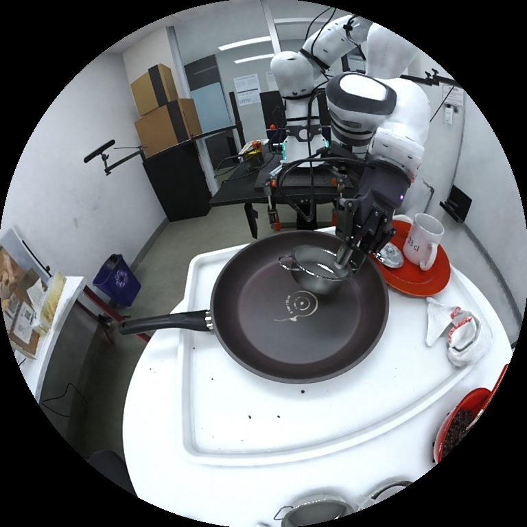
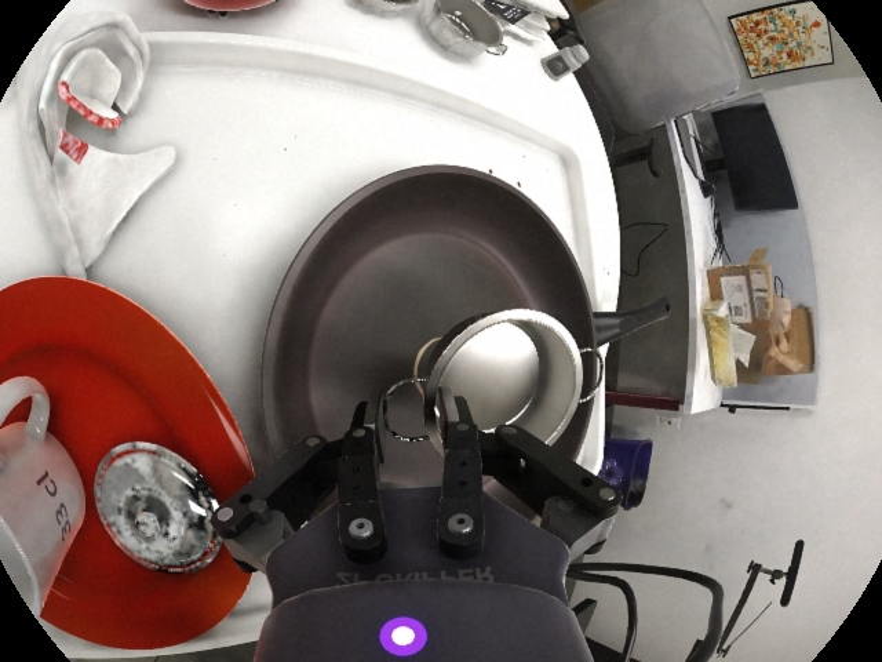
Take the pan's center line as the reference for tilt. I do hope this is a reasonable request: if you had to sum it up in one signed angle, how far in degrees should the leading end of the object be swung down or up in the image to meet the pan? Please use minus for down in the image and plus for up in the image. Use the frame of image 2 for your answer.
-17°
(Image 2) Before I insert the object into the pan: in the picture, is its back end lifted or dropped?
Dropped
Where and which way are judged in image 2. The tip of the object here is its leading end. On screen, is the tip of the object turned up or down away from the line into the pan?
up
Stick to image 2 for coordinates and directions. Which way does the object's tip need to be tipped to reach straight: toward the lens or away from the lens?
Toward the lens, by 17°.
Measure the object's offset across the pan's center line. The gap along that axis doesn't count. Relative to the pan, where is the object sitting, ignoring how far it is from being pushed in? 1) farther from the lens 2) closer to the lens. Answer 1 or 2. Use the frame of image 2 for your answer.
2
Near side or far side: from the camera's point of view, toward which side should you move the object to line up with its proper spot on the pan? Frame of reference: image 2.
Far side
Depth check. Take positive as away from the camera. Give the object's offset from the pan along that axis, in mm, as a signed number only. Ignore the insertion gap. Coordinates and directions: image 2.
-26.9
